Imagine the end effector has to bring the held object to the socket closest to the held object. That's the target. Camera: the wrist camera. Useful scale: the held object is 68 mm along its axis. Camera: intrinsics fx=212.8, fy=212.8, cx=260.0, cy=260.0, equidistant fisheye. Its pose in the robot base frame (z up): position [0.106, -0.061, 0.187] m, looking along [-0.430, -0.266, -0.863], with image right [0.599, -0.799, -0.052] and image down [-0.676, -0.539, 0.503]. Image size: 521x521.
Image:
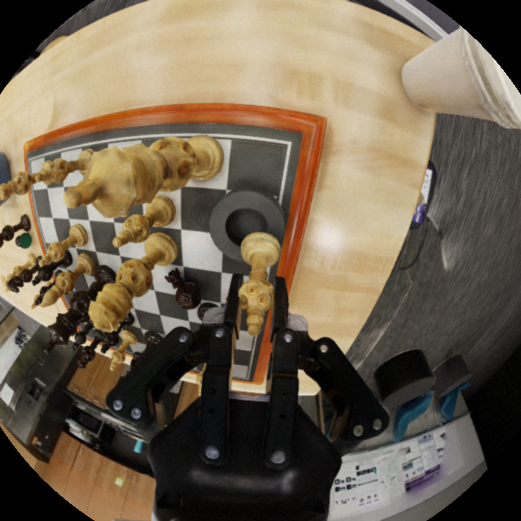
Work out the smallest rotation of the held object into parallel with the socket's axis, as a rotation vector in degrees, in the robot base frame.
[-9, 13, 0]
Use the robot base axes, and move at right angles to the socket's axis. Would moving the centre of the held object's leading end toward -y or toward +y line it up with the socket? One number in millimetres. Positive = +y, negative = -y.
15.0
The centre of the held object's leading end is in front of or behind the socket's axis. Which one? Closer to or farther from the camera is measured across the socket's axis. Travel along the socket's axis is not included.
Behind
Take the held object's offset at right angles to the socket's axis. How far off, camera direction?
7.6 mm too far from the camera.
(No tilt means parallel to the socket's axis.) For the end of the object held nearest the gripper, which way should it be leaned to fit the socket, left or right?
left
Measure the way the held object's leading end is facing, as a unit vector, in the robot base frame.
[0.22, 0.16, -0.96]
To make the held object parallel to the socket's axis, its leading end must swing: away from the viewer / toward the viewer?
Away
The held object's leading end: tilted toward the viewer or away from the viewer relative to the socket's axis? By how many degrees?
15° toward
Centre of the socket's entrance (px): (246, 228)
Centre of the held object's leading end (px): (260, 246)
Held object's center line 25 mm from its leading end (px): (258, 273)
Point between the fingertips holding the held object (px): (258, 284)
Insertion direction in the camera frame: [0.05, -0.50, 0.86]
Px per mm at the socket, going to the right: 1.3
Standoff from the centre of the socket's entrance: 9.7 mm
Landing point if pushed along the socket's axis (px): (261, 241)
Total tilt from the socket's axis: 16°
